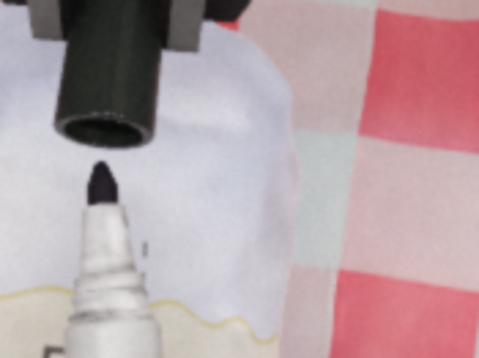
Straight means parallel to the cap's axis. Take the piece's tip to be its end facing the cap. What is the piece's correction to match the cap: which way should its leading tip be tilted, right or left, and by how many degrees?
Right, 11 degrees
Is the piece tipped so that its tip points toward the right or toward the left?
Its tip points toward the left.
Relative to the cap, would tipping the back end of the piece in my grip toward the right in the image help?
No
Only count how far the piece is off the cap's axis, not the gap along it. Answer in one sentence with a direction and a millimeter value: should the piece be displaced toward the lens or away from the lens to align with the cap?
It should be displaced 4.0 mm toward the lens.
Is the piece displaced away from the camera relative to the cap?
Yes
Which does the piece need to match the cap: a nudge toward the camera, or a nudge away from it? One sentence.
It needs a nudge toward the camera.
